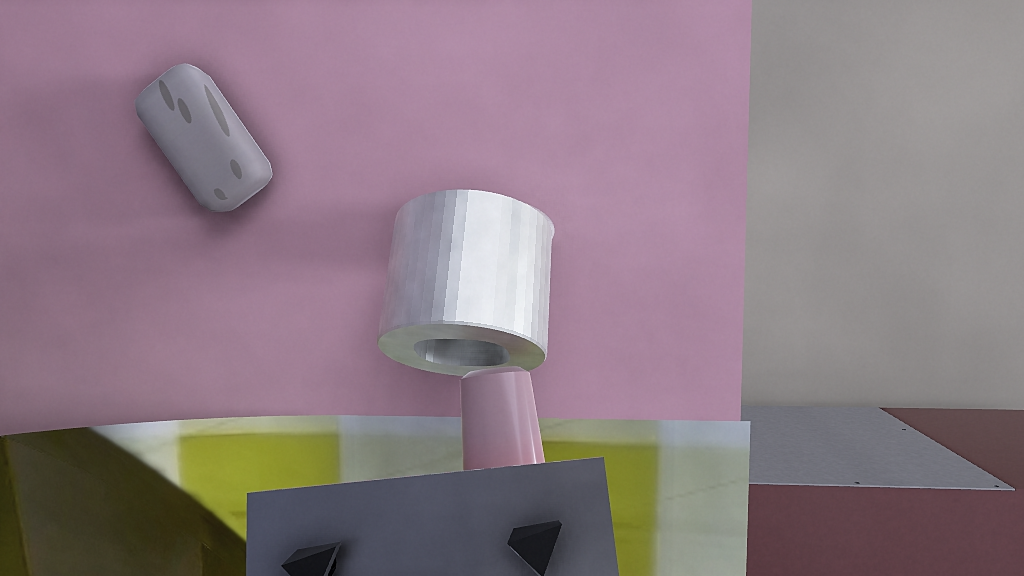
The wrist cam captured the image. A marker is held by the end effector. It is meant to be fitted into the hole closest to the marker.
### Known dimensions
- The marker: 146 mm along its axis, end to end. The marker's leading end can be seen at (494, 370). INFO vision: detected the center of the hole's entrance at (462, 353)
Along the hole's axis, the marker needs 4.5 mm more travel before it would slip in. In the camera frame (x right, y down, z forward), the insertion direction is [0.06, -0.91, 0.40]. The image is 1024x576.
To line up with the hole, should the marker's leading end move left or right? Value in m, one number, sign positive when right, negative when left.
-0.0078

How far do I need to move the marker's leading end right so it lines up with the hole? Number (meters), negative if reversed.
-0.0078

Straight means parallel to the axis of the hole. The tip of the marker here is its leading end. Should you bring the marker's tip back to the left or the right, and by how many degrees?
The right, 10°

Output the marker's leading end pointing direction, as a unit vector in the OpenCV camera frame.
[-0.11, -0.96, 0.24]

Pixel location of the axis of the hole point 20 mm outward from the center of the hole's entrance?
(453, 438)

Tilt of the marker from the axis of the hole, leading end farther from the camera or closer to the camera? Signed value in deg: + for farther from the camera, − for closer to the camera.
-9

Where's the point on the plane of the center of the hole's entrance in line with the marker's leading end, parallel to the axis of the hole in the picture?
(495, 351)

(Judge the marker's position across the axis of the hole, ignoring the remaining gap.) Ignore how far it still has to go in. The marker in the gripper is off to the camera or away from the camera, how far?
To the camera, 3.2 mm.

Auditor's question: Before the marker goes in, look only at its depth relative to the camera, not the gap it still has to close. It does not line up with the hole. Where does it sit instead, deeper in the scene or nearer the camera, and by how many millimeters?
Nearer the camera, 3.2 mm

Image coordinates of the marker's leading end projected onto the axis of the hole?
(460, 371)
